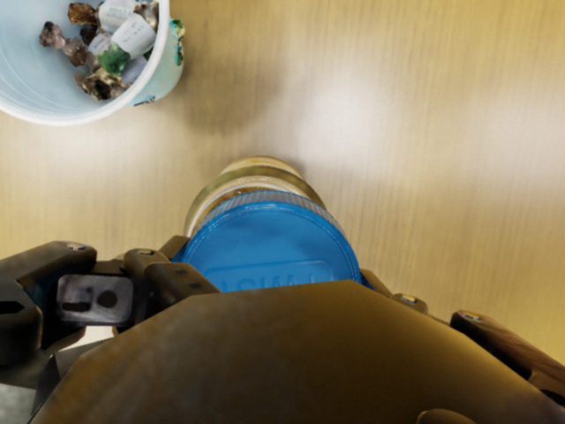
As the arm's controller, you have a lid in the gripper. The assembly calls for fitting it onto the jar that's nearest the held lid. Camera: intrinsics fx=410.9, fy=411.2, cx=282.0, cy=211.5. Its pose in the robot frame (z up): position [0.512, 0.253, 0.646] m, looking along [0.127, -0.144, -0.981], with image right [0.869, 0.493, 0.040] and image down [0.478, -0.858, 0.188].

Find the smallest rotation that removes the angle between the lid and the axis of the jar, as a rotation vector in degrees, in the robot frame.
[-3, 0, 0]
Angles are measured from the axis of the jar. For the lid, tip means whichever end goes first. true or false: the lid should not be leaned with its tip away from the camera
false
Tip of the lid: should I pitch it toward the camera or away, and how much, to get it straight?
Away, 3°
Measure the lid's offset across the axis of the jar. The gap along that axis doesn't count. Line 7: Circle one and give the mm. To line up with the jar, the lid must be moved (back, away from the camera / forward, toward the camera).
Forward, toward the camera, 6 mm
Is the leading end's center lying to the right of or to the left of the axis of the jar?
right
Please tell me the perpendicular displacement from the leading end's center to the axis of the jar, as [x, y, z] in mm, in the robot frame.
[-7.6, 2.4, 0.0]
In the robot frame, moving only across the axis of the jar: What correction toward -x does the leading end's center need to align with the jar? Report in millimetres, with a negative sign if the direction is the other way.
+8
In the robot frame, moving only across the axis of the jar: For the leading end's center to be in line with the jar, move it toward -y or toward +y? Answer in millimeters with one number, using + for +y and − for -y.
+2
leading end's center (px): (269, 273)
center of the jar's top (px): (257, 253)
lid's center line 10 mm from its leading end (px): (269, 282)
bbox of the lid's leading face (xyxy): [184, 189, 353, 349]
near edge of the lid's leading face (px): (271, 189)
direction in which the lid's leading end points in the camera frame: [-0.02, -0.24, 0.97]
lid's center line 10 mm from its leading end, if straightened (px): (269, 281)
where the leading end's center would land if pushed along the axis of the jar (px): (269, 266)
